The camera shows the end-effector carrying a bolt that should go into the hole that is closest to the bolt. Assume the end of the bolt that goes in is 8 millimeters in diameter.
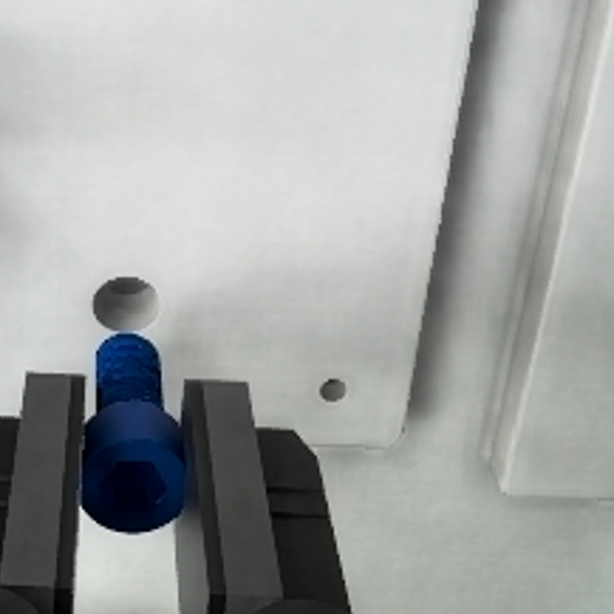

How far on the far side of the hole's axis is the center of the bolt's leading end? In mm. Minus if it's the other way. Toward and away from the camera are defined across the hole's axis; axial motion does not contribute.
0.0

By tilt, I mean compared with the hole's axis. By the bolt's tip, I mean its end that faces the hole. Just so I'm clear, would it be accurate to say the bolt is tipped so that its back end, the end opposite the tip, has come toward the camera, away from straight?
Yes

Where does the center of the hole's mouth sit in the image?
(126, 305)

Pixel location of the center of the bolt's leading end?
(127, 359)

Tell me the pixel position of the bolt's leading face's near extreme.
(126, 330)

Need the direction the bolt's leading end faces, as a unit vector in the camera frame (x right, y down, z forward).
[0.02, -0.41, 0.91]

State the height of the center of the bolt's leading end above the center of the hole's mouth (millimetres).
12.0

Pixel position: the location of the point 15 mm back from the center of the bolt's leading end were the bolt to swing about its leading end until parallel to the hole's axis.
(129, 435)

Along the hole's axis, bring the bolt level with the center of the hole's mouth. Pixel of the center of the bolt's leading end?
(126, 305)

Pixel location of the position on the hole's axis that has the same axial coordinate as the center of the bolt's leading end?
(128, 359)
